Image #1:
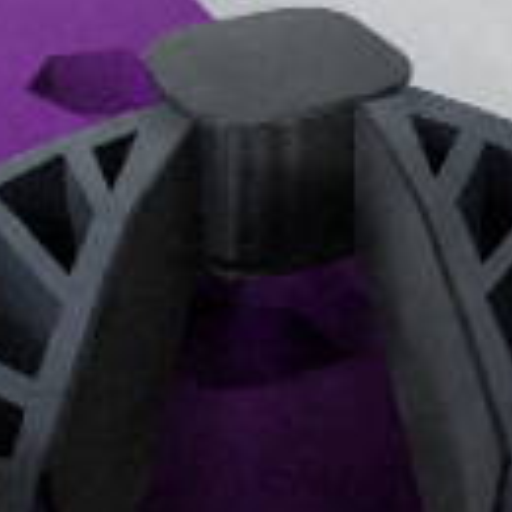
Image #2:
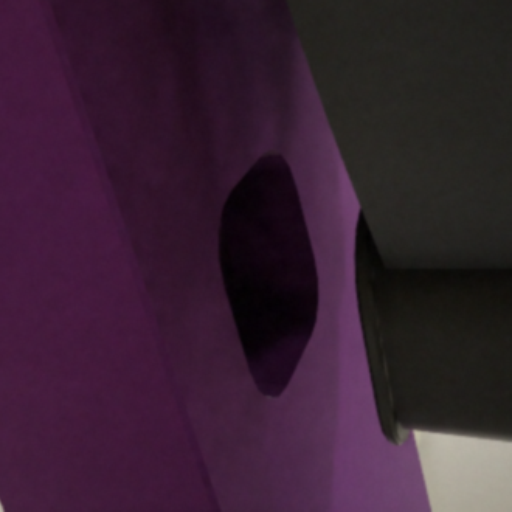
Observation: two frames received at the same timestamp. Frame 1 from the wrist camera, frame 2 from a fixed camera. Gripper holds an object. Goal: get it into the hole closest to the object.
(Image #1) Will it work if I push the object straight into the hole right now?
No. Swing the object's rear end 4.2° right, pivoting on its leading end. Shift the object 2.9 mm left and 2.8 mm to the near side. Then slide it straight in.
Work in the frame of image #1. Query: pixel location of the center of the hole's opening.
(250, 306)
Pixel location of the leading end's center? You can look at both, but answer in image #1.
(279, 214)
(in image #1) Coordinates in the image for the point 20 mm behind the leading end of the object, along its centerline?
(274, 64)
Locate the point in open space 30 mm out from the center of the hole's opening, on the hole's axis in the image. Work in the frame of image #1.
(259, 93)
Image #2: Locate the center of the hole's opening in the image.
(275, 269)
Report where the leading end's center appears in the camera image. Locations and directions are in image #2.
(375, 295)
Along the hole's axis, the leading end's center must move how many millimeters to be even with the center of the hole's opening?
12.2 mm
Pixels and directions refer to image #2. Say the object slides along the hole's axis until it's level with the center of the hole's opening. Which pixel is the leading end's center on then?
(268, 293)
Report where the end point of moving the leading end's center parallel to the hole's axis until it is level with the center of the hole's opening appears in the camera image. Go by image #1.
(274, 293)
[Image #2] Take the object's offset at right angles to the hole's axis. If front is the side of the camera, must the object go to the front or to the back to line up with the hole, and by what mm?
To the back, 2.6 mm.
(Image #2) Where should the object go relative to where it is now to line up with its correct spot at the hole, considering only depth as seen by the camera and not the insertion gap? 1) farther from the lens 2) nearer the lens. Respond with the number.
1
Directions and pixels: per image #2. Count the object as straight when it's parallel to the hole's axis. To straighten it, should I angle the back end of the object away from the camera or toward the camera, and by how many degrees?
Toward the camera, 4.2 degrees
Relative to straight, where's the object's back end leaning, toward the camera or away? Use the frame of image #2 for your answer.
It's leaning away from the camera.
